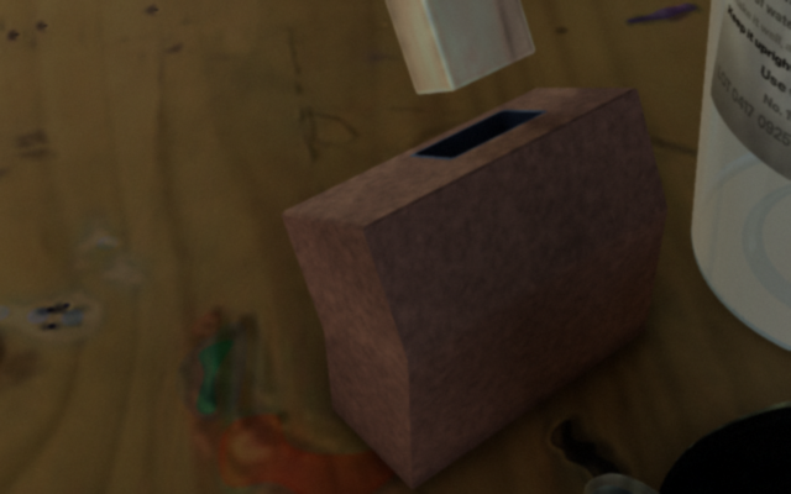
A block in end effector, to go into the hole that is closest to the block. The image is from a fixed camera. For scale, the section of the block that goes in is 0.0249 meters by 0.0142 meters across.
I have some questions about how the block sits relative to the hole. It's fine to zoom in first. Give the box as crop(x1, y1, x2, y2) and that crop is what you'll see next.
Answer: crop(350, 0, 640, 290)
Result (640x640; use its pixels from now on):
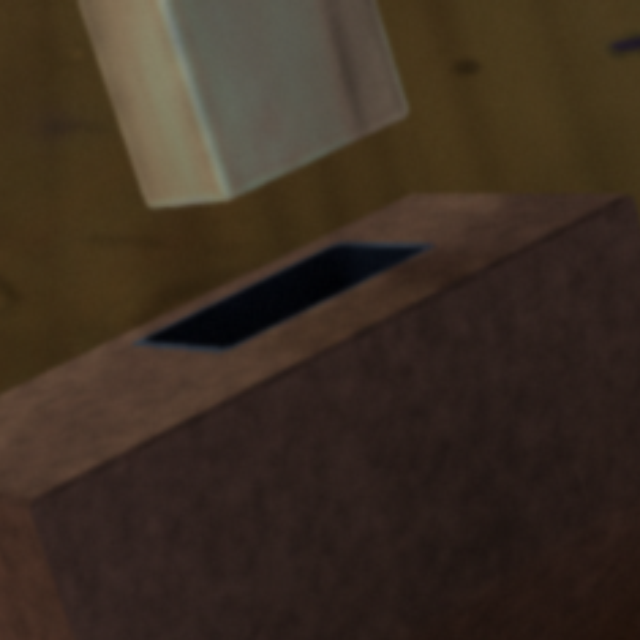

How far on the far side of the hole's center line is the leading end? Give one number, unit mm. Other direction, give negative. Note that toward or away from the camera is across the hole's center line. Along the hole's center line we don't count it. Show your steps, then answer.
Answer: Leading end at (279, 163), hole at (283, 294)
Gap along the axis ≈ 13.9 mm
Pushed straight in, it lands at (318, 292)
Its miss has a component of 8.6 px to the near side
Scale that way ≈ 2.41 px/mm
Offset = 8.6 / 2.41 = 3.6 mm
Answer: -3.6

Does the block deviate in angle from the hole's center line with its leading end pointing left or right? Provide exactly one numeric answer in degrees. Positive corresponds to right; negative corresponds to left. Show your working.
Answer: Leading end at (279, 163)
10 mm back along its center line: (249, 67)
If it were straight, that would be at (251, 67)
The difference has a component of 2.0 px left
At about 10.17 px/mm, that's 2.0 / 10.17 = 0.2 mm
Its rear end leans asin(0.2 / 10) = 1° that way, so its leading end points right
Answer: 1

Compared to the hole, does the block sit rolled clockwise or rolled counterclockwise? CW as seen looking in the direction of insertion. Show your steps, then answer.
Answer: Across its leading end, its midline runs from (185, 207) to (369, 121)
Matched to the hole, that would run from (182, 207) to (373, 120)
So it's rolled about 3° counterclockwise
Answer: counterclockwise

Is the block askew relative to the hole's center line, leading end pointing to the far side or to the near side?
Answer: near side

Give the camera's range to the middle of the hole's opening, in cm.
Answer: 27.6 cm

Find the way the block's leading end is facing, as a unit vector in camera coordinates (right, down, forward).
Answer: [0.32, 0.91, 0.27]
